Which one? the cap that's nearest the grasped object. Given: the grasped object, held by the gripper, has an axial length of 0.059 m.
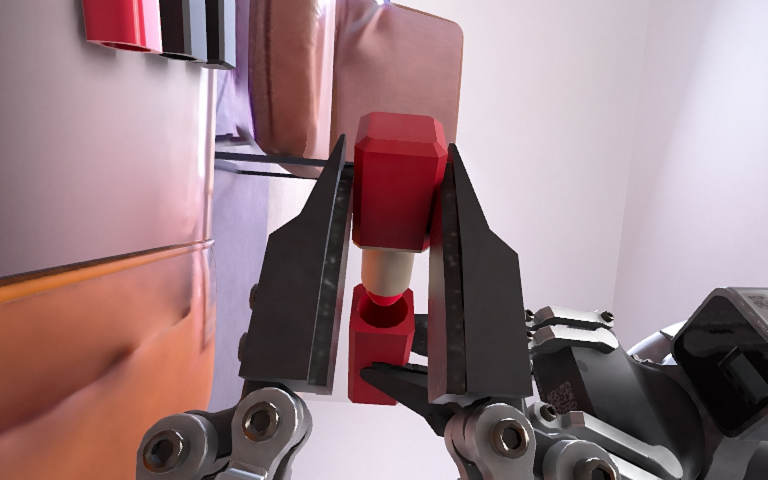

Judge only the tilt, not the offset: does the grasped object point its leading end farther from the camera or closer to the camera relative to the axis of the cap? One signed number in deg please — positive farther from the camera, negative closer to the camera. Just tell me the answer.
-1
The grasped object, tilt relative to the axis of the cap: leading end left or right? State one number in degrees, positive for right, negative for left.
0
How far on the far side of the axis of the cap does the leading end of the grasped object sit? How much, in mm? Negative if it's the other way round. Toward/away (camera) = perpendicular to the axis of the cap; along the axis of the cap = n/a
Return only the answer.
2
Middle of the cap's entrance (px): (382, 307)
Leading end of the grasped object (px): (383, 298)
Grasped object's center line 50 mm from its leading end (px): (398, 161)
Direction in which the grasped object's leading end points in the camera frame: [-0.07, 0.77, 0.63]
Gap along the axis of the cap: 2 mm
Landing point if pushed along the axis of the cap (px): (383, 303)
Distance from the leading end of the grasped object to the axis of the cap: 2 mm
